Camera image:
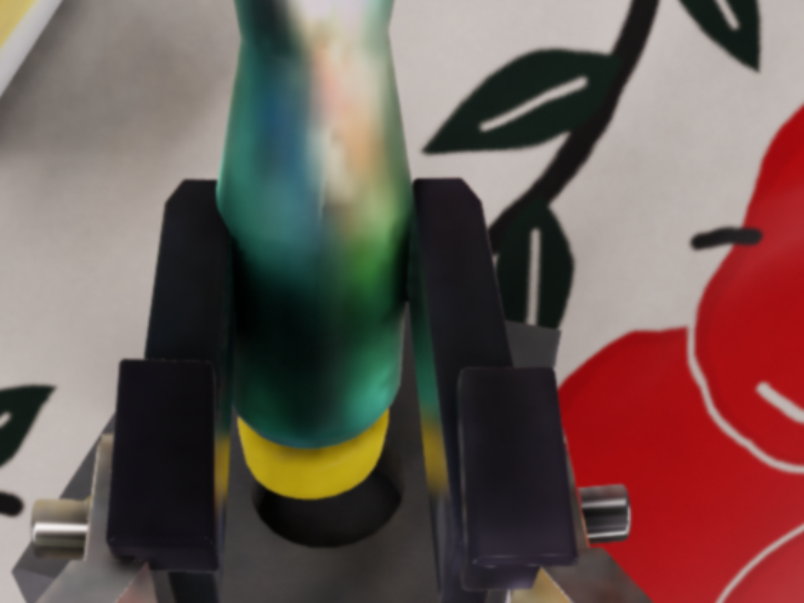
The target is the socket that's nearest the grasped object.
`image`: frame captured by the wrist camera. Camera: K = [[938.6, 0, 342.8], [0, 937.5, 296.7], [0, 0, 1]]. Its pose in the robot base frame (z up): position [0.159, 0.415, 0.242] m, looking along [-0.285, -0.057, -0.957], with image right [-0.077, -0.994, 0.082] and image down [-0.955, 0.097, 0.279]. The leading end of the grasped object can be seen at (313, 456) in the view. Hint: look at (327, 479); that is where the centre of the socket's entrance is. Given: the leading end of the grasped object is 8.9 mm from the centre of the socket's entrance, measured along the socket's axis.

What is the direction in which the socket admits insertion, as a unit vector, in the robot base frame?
[-0.90, 0.00, -0.43]

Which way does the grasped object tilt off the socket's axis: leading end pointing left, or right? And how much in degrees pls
Left, 1.0°

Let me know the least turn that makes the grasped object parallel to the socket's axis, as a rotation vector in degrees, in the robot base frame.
[-1, -9, 1]

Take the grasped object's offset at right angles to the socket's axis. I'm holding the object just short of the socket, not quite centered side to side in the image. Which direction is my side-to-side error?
Leftward.

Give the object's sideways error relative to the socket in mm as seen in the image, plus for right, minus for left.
-2 mm

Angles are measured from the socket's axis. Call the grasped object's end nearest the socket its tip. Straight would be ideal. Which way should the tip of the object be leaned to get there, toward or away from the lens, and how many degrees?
Away from the lens, 9.0°

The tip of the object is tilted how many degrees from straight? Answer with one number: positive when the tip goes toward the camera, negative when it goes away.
+9.0°

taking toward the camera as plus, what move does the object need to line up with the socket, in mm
-2 mm

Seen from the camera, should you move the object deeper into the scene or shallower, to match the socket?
Deeper

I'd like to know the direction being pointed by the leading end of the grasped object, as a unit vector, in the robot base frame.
[-0.96, 0.02, -0.28]

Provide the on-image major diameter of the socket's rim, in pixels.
156 px

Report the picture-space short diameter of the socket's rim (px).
128 px

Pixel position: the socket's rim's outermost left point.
(248, 486)

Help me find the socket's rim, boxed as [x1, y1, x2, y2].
[249, 419, 405, 547]

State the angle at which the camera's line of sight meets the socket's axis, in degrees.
37.3°

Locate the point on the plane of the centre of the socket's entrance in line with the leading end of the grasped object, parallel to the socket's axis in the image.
(316, 488)
